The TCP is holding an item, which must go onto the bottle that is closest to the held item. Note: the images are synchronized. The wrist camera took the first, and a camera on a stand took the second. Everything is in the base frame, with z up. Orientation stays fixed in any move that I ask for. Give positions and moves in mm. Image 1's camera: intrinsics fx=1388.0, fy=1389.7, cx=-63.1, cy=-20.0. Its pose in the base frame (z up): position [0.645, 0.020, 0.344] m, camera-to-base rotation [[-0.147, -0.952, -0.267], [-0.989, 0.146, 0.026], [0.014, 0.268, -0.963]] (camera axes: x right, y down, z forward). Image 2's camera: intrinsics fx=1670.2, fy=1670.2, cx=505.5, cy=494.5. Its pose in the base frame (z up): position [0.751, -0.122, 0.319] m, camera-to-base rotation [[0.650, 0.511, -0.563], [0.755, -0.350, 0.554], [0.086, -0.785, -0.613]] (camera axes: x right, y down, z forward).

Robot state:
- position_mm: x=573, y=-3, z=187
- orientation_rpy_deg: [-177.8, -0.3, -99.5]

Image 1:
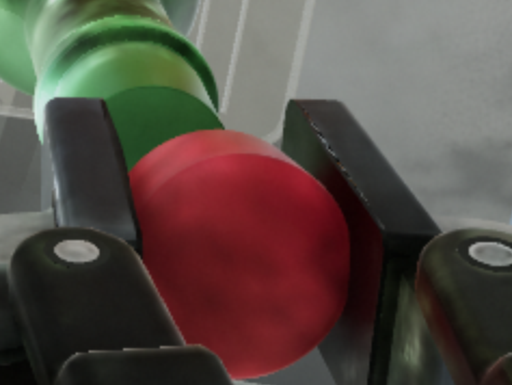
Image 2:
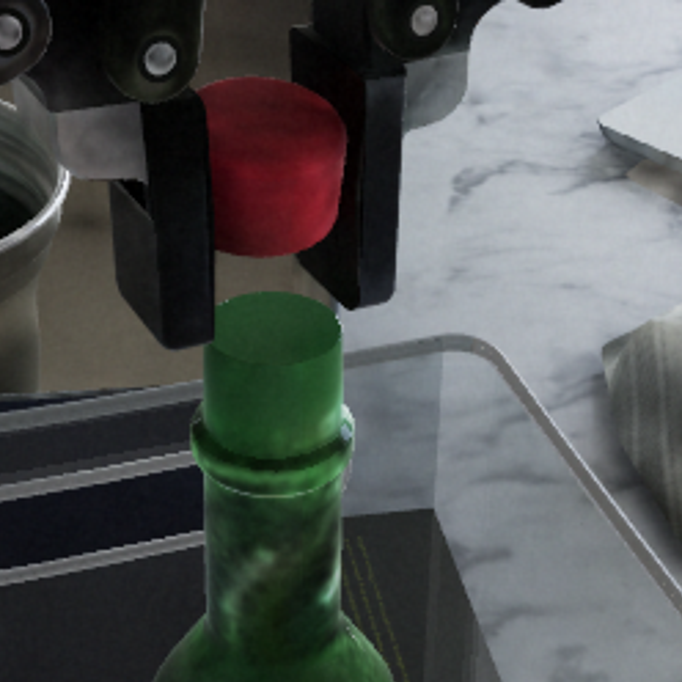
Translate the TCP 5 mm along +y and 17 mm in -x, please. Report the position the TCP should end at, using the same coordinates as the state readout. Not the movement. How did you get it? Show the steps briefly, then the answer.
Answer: Now at x=573, y=-3, z=187
Move by x=-17, y=5, z=0
x: 573 - 17 = 556
y: -3 + 5 = 2
z: 187 + 0 = 187
Final answer: x=556, y=2, z=187
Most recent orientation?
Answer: [-177.8, -0.3, -99.5]
